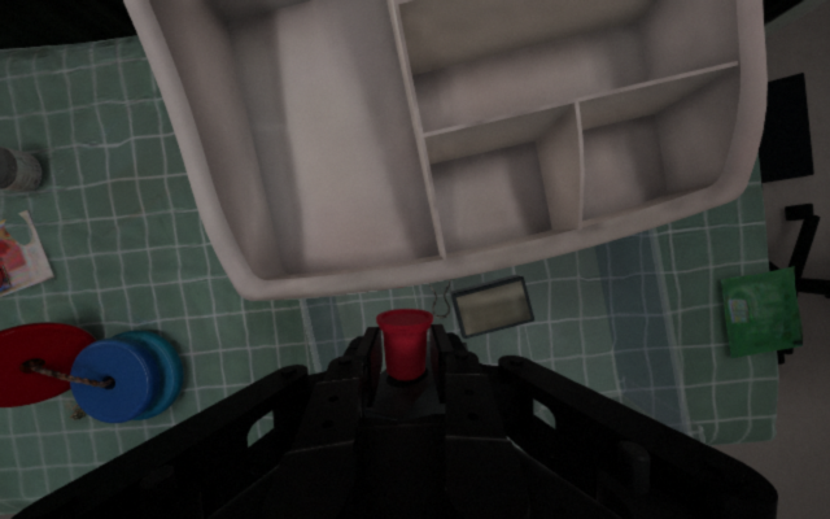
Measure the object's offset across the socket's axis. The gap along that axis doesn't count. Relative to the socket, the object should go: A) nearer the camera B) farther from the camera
B

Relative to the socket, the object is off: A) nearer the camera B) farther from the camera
A

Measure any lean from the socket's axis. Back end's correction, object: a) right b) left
b

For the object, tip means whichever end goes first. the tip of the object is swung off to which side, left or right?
left

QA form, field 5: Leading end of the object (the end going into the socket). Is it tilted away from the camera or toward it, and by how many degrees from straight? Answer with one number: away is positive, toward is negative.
3.4°

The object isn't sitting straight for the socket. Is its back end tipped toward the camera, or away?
Toward
